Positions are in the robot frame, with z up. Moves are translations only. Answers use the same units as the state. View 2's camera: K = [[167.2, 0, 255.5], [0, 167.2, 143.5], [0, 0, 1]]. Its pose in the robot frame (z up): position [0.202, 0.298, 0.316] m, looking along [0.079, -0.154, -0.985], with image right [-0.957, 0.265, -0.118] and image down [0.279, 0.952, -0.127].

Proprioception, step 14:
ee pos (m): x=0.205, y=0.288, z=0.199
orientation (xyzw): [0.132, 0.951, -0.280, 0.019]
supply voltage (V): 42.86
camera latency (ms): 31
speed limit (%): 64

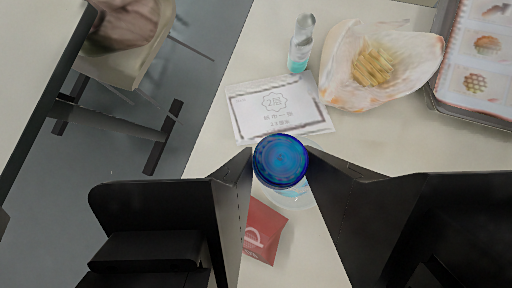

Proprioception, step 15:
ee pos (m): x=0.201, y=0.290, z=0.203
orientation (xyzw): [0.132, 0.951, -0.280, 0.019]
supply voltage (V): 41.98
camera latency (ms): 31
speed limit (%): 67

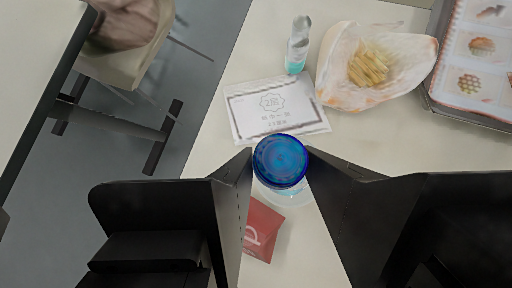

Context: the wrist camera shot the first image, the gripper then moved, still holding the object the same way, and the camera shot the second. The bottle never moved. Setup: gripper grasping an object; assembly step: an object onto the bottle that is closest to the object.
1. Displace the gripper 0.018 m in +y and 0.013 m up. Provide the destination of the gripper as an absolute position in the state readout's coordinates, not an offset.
x=0.201, y=0.308, z=0.216
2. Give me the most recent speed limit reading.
67%
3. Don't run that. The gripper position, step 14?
x=0.205, y=0.288, z=0.199
